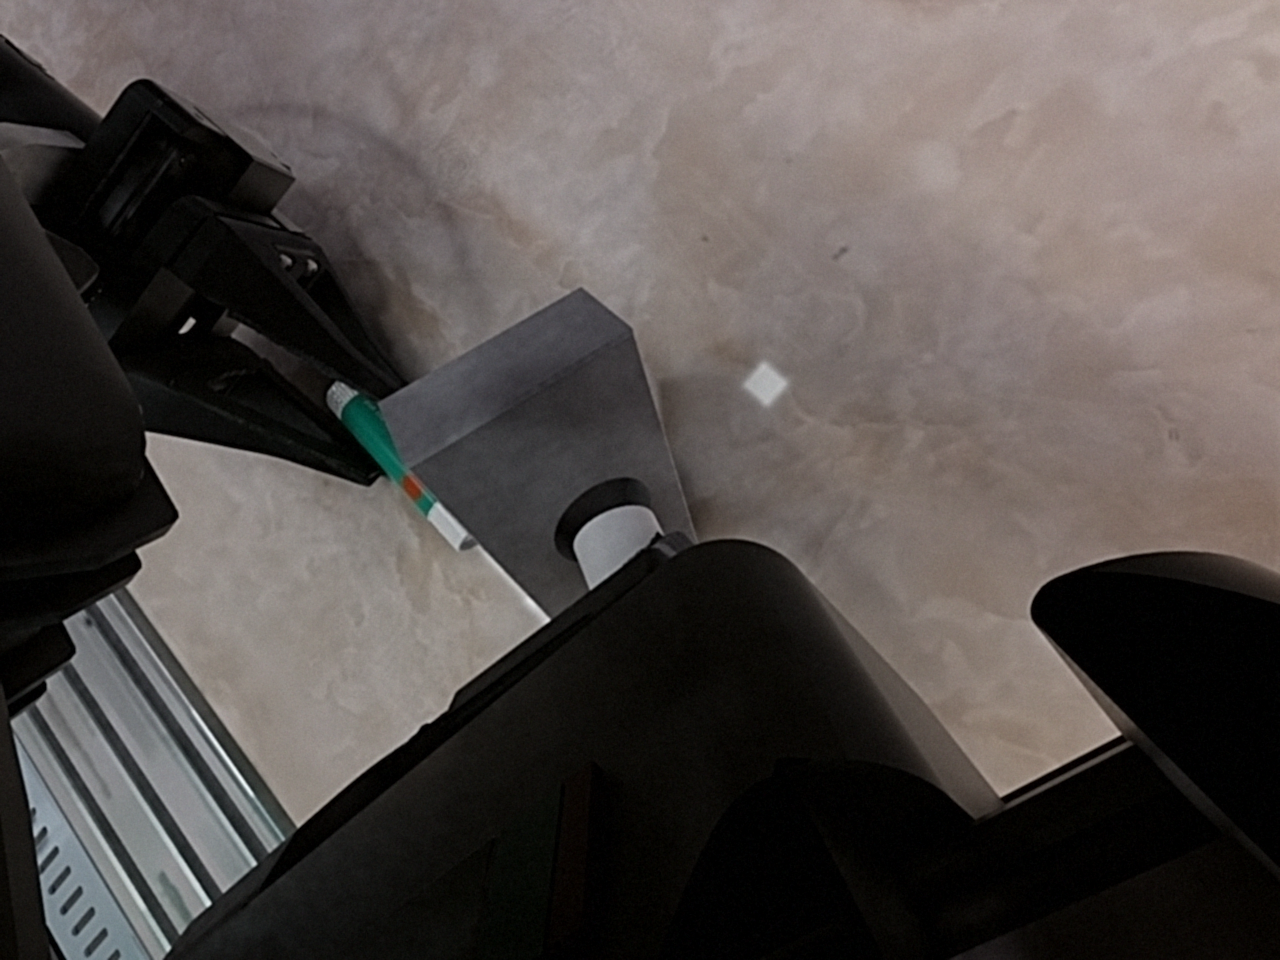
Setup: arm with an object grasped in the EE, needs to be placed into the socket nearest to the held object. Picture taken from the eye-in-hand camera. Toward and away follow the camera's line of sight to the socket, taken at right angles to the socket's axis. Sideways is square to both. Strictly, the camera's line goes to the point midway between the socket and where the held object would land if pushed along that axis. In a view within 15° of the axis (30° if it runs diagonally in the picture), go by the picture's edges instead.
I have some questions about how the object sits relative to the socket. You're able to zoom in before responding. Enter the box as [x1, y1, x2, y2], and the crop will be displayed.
[520, 440, 690, 610]
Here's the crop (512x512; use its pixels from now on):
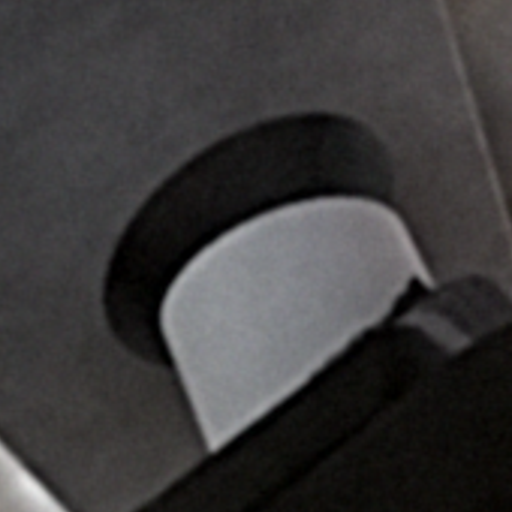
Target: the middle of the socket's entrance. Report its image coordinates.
x=255, y=245
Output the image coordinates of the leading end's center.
x=286, y=283
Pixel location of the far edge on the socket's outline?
x=309, y=319
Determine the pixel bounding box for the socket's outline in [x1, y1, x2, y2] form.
[103, 112, 393, 366]
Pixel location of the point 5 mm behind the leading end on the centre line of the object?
x=310, y=337
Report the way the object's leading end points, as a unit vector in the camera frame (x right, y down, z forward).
[-0.38, -0.73, 0.57]
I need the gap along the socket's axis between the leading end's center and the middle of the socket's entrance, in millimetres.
4.6 mm
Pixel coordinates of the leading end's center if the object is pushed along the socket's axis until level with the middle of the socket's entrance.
x=256, y=243
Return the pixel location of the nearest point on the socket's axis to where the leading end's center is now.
x=284, y=284
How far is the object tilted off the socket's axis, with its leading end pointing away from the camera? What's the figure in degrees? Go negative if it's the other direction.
-4.1
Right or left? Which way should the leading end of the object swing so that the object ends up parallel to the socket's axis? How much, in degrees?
left, 10.6°
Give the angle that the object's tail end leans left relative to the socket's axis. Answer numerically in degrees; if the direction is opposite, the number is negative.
+10.6
